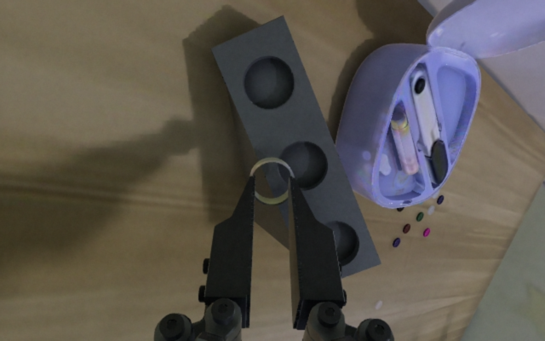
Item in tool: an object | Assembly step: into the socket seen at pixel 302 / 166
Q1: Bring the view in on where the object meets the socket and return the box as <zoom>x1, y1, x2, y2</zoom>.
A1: <zoom>140, 80, 350, 290</zoom>
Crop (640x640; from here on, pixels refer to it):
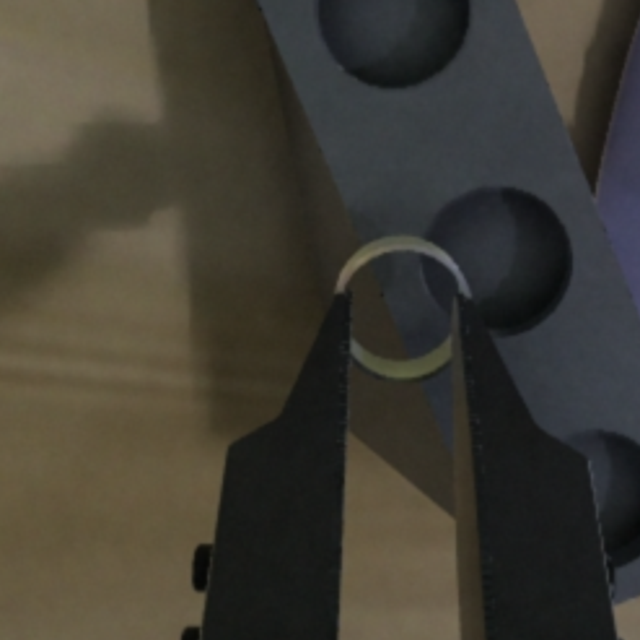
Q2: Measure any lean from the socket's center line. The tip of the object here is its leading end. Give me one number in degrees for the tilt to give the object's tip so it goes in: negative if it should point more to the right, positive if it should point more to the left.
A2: -4.5°
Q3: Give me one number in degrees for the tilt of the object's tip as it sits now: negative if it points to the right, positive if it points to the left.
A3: +4.5°
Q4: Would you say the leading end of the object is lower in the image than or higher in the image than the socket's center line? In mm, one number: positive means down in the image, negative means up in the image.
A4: +4.5
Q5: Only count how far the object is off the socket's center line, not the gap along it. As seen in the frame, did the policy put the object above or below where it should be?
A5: Below
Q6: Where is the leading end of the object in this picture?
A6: (400, 301)
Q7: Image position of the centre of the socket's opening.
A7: (495, 262)
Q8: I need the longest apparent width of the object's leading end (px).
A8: 132 px
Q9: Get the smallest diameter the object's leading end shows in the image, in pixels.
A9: 129 px
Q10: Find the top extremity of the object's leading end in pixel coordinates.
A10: (400, 235)
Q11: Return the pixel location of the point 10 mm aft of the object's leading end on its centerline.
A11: (403, 313)
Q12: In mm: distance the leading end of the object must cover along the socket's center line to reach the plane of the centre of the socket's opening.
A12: Hard to tell from nearly end-on: about 0 to 13 mm. A look from the side would settle it.
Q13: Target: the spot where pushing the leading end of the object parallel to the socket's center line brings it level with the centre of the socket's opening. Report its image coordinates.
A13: (403, 290)
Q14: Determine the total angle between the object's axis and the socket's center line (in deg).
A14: 4.6°
